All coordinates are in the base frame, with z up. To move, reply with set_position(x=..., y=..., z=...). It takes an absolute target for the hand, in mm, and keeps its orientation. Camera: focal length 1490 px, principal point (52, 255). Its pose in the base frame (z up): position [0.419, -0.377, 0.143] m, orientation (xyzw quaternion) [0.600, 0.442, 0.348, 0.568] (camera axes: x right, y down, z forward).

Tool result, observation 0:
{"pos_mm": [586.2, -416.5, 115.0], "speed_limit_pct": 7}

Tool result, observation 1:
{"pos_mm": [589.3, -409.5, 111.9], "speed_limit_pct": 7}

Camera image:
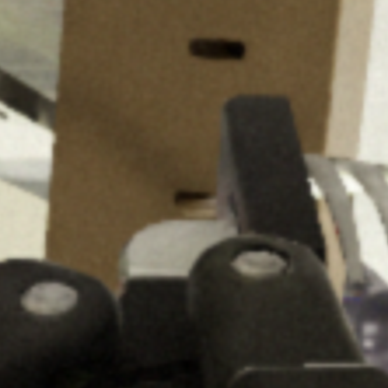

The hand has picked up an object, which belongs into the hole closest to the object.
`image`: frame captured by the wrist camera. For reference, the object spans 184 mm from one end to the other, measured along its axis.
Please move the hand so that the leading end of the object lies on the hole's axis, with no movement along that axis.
set_position(x=588.7, y=-408.6, z=109.8)
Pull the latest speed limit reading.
7%
